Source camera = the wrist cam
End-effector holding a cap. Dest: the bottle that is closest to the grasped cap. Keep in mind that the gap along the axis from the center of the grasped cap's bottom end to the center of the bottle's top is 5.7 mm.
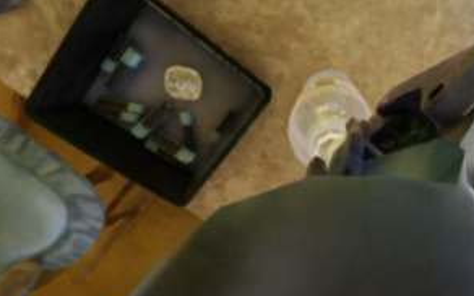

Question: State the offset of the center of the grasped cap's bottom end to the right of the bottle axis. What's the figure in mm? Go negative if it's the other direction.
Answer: 9
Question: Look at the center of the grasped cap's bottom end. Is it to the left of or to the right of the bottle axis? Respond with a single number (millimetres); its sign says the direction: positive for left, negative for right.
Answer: -9
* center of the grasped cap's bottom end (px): [349, 158]
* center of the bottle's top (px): [333, 153]
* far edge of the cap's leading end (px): [352, 179]
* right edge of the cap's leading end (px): [373, 154]
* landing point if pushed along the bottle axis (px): [348, 154]
